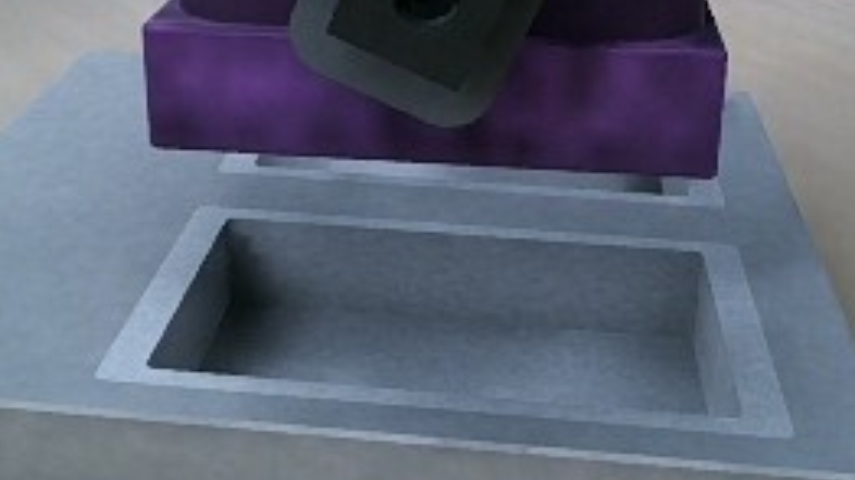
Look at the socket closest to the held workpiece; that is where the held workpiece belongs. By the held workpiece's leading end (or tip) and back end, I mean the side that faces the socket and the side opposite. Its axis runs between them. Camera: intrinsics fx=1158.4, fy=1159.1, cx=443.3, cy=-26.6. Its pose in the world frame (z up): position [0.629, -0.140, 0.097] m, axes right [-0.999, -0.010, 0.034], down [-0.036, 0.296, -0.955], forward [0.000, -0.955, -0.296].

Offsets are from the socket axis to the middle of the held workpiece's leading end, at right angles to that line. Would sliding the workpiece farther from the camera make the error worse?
Yes
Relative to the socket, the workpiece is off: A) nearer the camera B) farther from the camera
B
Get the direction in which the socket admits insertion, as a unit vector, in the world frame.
[0.00, 0.00, -1.00]
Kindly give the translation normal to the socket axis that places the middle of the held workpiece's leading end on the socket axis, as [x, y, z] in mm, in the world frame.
[-2.1, 7.8, 0.0]
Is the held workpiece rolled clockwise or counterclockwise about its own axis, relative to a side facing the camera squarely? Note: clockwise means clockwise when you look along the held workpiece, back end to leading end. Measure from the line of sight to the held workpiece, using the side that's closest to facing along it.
Clockwise
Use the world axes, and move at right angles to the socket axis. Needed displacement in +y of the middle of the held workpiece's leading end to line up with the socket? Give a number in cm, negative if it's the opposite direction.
0.8
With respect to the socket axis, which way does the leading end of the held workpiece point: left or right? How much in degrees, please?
Right, 1°
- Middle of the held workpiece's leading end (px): x=440, y=107
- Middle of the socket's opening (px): x=451, y=304
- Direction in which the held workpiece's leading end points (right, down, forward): [-0.01, 0.95, 0.30]
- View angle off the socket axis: 57°
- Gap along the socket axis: 2.2 cm
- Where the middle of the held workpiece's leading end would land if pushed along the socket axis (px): x=434, y=269
